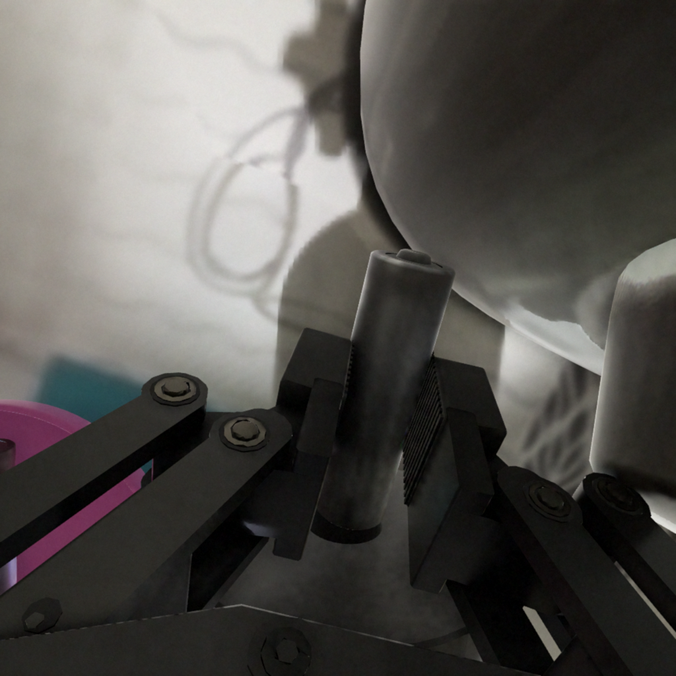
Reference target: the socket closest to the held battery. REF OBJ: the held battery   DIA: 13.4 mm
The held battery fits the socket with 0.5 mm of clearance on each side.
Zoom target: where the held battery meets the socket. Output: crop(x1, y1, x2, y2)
crop(150, 290, 490, 630)
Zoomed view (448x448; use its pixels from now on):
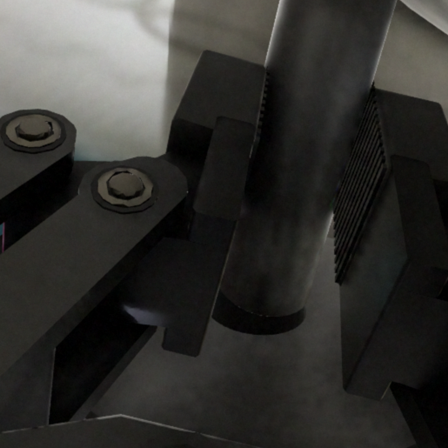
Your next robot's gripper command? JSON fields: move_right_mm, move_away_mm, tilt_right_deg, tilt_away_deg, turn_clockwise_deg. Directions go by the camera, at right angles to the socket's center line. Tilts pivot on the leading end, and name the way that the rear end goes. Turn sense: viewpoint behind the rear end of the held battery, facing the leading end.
{"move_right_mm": -0.6, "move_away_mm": -0.1, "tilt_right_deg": -8, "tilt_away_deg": 9, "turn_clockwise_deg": 0}
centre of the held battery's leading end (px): (261, 284)
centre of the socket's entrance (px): (255, 305)
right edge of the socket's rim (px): (306, 311)
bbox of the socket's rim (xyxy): [204, 280, 306, 335]
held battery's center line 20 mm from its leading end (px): (294, 160)
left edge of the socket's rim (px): (204, 299)
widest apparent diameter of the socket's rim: 103 px
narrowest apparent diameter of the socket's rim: 54 px
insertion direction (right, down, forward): [-0.09, 0.99, 0.14]
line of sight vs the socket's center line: 61 degrees
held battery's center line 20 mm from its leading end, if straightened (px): (275, 147)
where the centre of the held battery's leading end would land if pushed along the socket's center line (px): (259, 305)
